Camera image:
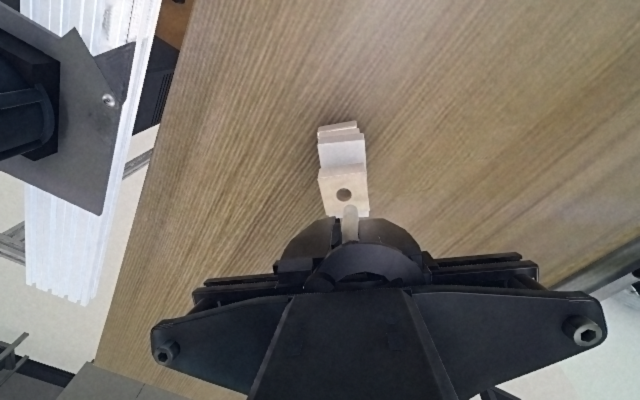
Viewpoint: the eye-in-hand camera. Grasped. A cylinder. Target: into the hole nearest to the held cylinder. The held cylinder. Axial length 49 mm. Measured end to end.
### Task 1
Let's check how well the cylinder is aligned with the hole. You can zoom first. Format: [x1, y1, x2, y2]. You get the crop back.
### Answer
[310, 170, 410, 270]
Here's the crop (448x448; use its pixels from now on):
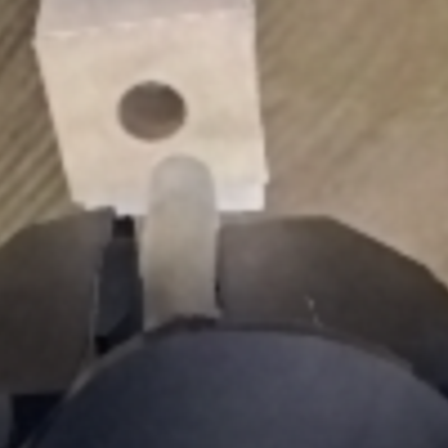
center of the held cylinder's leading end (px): (180, 186)
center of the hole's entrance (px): (151, 112)
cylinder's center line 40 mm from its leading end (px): (186, 315)
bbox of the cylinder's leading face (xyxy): [147, 154, 214, 217]
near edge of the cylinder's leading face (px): (180, 154)
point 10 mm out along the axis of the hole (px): (151, 150)
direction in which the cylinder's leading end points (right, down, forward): [0.10, -0.27, 0.96]
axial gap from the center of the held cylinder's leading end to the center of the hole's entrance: 18.5 mm
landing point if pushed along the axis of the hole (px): (178, 114)

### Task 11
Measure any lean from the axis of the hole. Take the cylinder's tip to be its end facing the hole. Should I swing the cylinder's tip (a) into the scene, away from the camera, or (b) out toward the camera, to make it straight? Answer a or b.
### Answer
b
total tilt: 16 degrees
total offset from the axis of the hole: 3.9 mm
